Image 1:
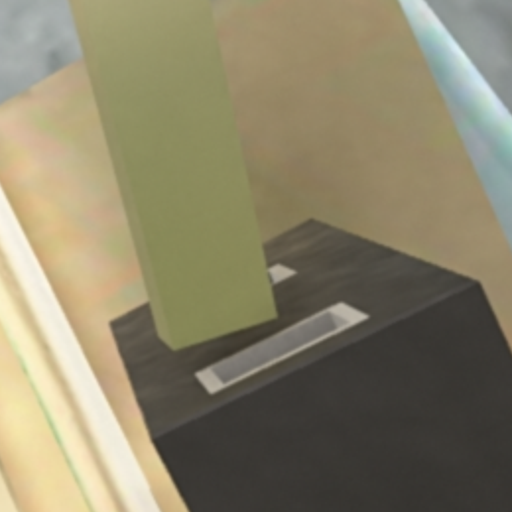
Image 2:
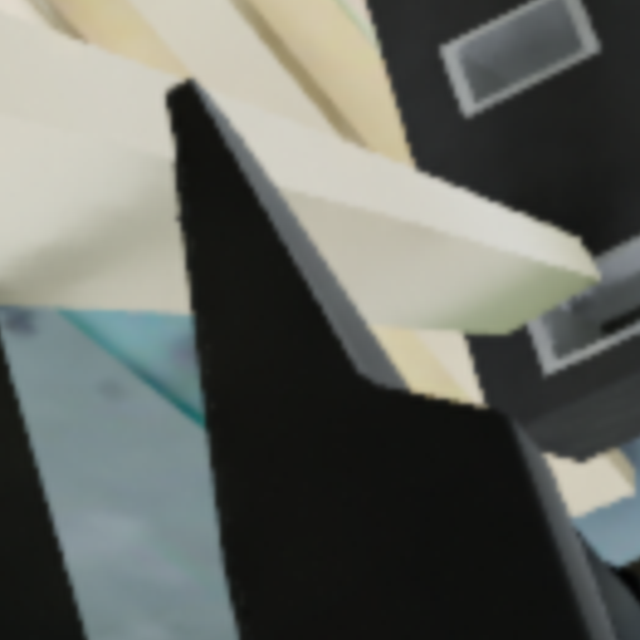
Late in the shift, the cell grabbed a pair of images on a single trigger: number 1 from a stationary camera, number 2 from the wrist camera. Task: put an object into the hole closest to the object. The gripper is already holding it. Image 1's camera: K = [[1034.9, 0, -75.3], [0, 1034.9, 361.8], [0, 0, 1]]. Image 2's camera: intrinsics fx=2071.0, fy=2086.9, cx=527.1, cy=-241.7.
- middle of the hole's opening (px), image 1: [277, 347]
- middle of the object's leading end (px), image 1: [217, 329]
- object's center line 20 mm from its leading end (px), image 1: [184, 195]
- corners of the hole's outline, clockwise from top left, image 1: [210, 369], [331, 309], [351, 322], [221, 385]
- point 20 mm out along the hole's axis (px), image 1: [210, 214]
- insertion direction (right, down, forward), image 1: [0.49, 0.86, 0.16]
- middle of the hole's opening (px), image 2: [603, 301]
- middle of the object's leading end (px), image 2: [542, 286]
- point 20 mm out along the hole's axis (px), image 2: [541, 272]
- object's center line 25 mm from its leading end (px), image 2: [509, 279]
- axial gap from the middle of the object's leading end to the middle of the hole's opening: 4.8 mm
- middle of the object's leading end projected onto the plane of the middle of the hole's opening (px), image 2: [556, 293]
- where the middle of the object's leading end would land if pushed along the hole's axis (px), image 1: [232, 360]
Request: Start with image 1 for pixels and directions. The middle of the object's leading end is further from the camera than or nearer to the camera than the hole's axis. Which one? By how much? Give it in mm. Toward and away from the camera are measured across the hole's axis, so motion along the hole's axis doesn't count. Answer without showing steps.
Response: further, 3.0 mm
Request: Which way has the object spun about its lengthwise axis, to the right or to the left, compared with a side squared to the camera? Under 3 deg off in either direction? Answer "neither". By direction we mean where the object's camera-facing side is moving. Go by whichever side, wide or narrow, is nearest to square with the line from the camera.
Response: right
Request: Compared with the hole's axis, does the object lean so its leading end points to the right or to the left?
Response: left
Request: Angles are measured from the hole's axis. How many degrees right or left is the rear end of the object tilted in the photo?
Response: 12° right.
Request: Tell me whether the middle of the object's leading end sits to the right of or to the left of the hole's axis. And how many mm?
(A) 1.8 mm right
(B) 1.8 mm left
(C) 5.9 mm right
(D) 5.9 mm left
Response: D
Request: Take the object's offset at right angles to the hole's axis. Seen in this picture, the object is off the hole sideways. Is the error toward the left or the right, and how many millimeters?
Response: Toward the left, 5.9 mm
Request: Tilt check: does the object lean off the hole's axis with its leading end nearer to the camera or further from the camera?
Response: further
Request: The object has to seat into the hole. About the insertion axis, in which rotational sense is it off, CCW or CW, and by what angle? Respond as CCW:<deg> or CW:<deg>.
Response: CCW:7
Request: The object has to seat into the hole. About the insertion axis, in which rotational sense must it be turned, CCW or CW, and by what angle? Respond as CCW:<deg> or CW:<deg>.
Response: CW:7
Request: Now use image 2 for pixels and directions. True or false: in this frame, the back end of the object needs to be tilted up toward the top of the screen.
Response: True
